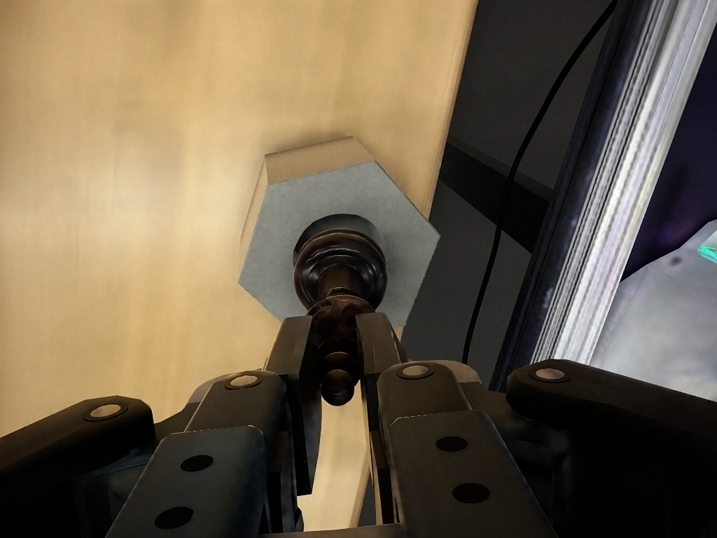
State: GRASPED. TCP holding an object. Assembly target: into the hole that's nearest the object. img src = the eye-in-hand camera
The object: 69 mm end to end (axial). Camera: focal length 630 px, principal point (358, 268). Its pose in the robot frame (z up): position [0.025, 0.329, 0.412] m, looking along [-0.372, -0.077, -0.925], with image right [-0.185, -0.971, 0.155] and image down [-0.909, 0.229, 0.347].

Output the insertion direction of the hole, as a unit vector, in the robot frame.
[0.00, 0.00, -1.00]
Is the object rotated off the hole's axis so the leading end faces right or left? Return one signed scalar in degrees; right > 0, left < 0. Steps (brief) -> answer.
Leading end at (340, 270)
50 mm back along its center line: (339, 351)
If it were straight, that would be at (368, 346)
The difference has a component of 29.1 px left
At about 4.34 px/mm, that's 29.1 / 4.34 = 6.7 mm
Its tail end leans asin(6.7 / 50) = 8° that way, so its leading end points right
Answer: 8
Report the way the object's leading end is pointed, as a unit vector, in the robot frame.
[-0.01, -0.14, -0.99]
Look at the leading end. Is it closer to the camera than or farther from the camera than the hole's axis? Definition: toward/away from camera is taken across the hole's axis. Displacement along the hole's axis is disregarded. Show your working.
Leading end at (340, 270), hole at (340, 259)
Gap along the axis ≈ 16.7 mm
Pushed straight in, it lands at (334, 252)
Its miss has a component of 8.6 px closer to the camera
Scale that way ≈ 2.84 px/mm
Offset = 8.6 / 2.84 = 3.0 mm
Answer: Closer
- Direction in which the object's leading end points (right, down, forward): [-0.02, -0.37, 0.93]
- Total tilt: 8°
